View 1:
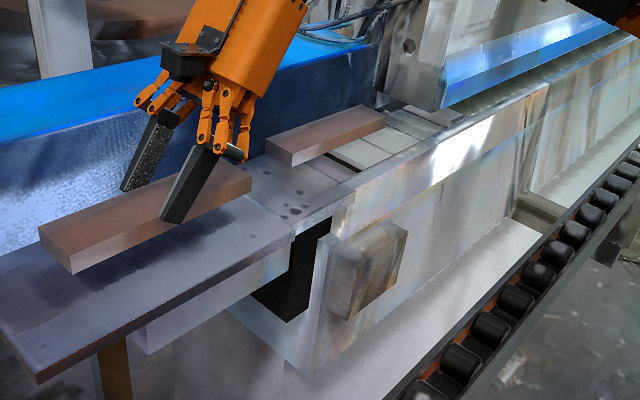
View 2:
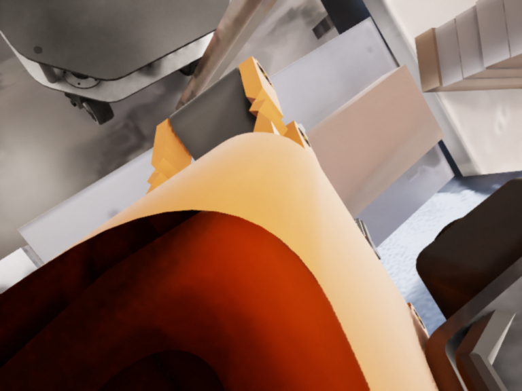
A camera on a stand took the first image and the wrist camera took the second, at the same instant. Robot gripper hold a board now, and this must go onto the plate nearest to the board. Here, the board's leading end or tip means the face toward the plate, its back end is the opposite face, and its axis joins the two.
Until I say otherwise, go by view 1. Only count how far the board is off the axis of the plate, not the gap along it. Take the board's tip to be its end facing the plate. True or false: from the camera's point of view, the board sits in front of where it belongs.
False
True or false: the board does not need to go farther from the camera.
True
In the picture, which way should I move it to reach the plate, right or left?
left
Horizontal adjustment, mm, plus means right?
-13.5 mm
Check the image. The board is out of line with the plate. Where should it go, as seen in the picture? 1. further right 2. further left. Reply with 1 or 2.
2
